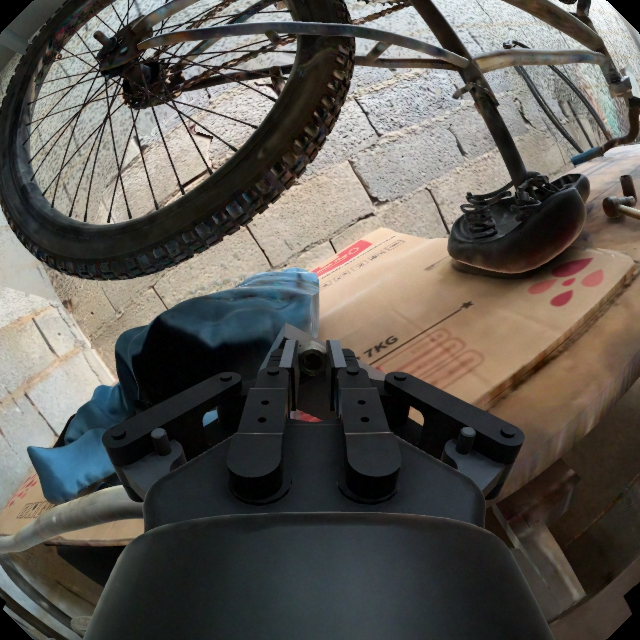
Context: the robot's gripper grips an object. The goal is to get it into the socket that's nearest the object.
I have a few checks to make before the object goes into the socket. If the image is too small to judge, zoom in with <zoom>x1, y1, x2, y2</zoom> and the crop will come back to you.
<zoom>260, 290, 370, 400</zoom>
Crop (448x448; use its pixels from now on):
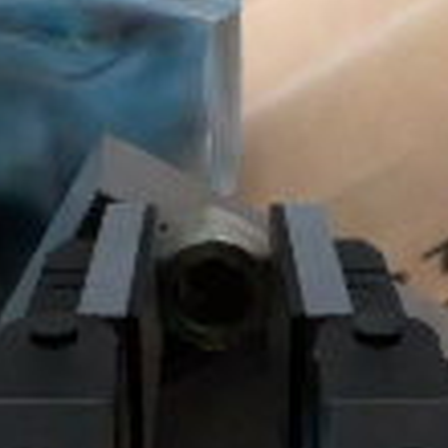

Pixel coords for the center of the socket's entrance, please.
[156, 329]

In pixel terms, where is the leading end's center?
[212, 261]

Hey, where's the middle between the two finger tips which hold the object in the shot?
[215, 292]

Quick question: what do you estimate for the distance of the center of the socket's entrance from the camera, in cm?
16.9 cm

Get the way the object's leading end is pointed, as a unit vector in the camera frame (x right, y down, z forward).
[-0.03, -0.26, 0.96]

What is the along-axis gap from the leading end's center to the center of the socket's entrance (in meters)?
0.0031 m

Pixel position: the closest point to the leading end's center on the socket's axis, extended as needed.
[156, 339]

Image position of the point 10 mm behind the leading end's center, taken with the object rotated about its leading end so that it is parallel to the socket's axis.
[217, 292]

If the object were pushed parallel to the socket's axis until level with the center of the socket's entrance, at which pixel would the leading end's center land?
[210, 253]

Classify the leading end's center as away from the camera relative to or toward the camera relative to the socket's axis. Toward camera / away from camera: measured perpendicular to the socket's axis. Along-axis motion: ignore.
toward

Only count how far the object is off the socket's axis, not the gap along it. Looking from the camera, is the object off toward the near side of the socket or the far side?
Near side

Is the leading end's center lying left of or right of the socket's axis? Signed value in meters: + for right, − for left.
0.0085

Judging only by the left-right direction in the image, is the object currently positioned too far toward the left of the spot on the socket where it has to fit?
No
